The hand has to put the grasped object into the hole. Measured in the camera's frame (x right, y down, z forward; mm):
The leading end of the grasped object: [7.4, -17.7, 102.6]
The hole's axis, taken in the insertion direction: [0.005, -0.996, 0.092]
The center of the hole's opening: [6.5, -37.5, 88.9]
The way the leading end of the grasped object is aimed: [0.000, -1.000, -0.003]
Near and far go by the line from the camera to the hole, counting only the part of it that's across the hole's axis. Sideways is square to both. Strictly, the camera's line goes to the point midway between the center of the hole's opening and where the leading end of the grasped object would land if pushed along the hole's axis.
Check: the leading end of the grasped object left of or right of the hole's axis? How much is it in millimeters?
0 mm
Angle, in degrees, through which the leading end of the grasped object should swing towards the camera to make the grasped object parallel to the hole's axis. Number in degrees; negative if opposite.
-5
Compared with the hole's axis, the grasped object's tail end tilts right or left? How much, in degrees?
0°
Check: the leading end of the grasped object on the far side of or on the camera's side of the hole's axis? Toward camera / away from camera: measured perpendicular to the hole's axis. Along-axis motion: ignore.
far side
